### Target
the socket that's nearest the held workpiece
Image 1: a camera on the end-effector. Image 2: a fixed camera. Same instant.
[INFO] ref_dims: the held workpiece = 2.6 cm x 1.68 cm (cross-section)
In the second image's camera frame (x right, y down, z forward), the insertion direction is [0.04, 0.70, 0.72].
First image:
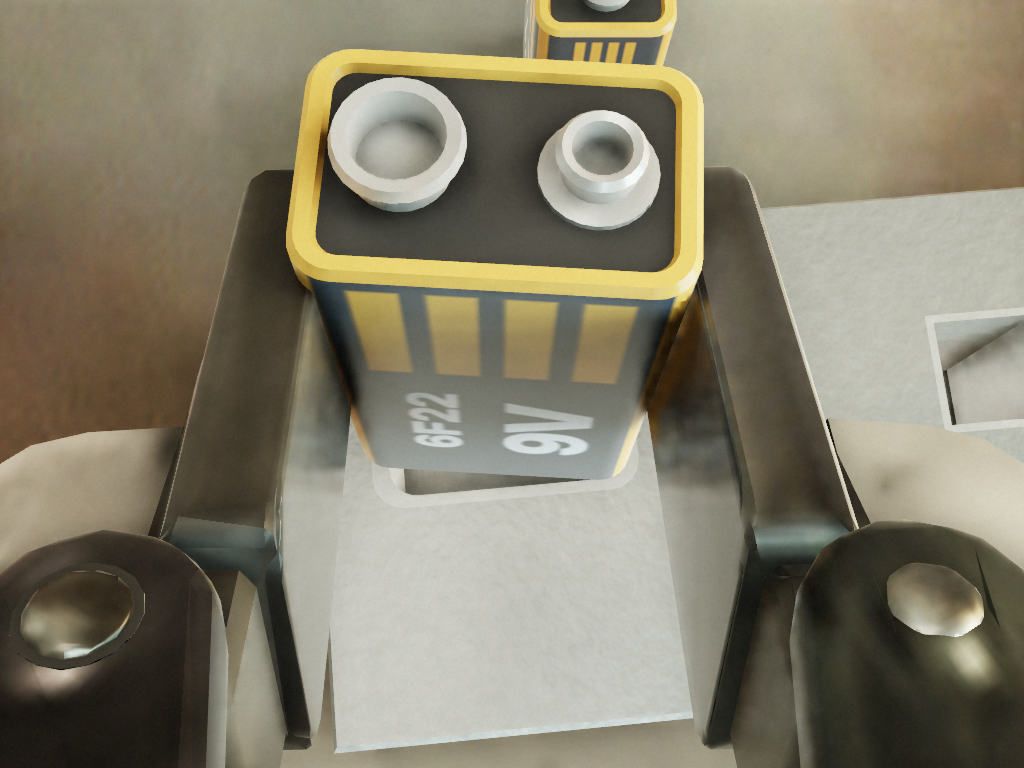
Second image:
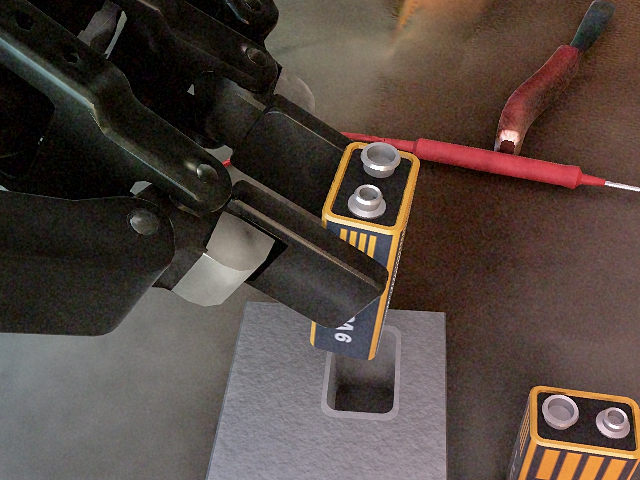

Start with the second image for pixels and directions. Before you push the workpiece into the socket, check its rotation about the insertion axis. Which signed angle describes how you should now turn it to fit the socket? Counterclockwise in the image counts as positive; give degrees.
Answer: +9°
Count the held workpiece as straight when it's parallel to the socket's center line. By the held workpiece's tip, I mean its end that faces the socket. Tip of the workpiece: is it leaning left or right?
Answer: Left.
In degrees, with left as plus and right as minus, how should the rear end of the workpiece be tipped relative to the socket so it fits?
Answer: +6°
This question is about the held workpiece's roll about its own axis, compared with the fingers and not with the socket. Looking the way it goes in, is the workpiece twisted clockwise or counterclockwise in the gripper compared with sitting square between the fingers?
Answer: It's twisted clockwise in the gripper.
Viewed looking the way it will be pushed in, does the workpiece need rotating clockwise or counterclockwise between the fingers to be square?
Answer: counterclockwise
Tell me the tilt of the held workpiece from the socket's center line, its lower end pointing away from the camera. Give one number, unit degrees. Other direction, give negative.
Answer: +1
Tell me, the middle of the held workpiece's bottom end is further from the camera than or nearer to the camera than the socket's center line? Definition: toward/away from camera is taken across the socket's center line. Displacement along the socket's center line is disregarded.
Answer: further
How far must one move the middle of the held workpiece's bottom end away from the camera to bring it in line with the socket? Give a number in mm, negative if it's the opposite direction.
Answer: -1
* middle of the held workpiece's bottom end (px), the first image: (498, 393)
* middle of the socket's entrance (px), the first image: (501, 412)
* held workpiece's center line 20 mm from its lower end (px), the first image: (498, 315)
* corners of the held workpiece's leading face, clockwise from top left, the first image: (375, 307), (632, 322), (628, 483), (358, 468)
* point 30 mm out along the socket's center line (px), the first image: (504, 347)
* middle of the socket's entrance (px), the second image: (362, 368)
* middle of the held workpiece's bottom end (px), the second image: (352, 315)
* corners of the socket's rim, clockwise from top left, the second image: (334, 327), (396, 331), (393, 414), (325, 409)
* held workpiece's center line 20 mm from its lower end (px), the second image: (360, 262)
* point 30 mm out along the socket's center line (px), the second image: (362, 298)
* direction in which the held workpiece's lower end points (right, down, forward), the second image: [-0.07, 0.69, 0.72]
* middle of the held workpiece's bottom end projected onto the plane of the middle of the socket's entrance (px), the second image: (353, 366)
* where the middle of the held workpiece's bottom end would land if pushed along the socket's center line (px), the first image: (496, 434)
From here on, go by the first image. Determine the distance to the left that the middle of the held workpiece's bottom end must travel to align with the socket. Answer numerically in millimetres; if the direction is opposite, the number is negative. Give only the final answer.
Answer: 0
